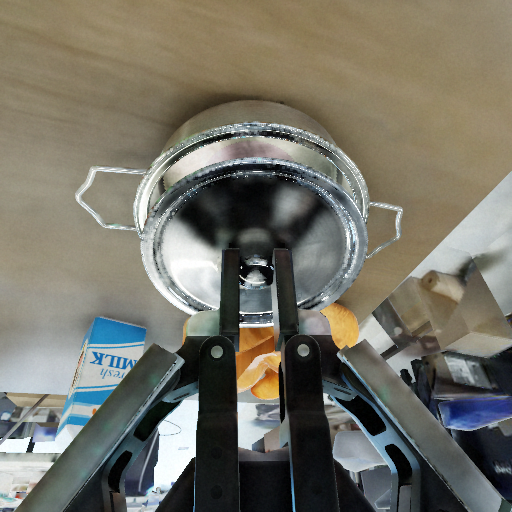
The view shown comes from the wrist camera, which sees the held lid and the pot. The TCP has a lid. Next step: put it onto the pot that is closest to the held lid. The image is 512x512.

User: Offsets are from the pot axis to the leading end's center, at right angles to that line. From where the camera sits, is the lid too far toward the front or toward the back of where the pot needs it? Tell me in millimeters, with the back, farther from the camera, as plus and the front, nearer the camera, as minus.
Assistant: +10.3 mm
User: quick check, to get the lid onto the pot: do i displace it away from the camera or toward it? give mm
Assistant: toward the camera, 10.3 mm
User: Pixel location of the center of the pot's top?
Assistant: (252, 229)
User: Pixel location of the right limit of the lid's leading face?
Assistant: (351, 251)
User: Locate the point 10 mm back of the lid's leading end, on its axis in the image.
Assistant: (255, 272)
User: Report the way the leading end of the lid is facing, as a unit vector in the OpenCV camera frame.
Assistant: [-0.04, -0.68, 0.73]
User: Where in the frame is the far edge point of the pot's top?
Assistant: (256, 293)
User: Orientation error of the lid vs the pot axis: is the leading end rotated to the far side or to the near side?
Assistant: Far side
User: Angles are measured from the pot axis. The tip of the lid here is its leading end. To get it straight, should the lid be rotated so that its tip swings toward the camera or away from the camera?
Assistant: Toward the camera
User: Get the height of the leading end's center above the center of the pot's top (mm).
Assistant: 6.7 mm
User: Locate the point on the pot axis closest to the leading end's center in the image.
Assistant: (253, 240)
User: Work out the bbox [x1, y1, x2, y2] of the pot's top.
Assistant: [132, 123, 369, 293]
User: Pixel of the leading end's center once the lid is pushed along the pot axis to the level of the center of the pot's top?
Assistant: (254, 244)
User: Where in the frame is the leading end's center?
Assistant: (255, 256)
